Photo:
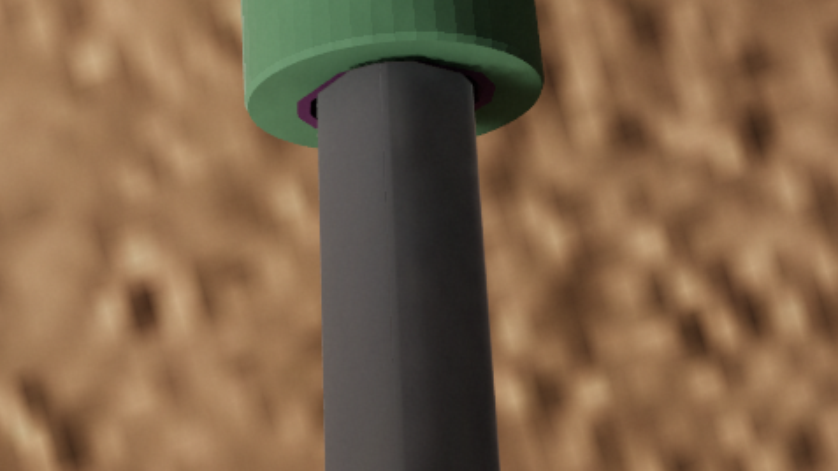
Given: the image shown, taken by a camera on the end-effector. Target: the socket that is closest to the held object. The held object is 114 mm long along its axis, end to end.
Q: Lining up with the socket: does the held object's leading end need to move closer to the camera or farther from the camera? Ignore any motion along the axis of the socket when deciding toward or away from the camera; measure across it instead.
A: farther
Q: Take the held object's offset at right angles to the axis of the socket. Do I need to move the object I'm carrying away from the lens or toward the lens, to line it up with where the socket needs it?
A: I need to move it away from the lens.
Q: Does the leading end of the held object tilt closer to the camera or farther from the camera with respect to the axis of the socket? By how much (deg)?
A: 3° farther
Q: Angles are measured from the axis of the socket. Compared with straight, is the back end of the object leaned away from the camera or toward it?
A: Toward the camera
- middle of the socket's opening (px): [395, 101]
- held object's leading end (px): [394, 96]
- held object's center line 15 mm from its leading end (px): [403, 278]
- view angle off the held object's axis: 65°
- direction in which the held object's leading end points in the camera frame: [-0.06, -0.91, 0.42]
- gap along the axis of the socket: 0.8 mm
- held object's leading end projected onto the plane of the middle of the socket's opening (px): [393, 87]
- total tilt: 3°
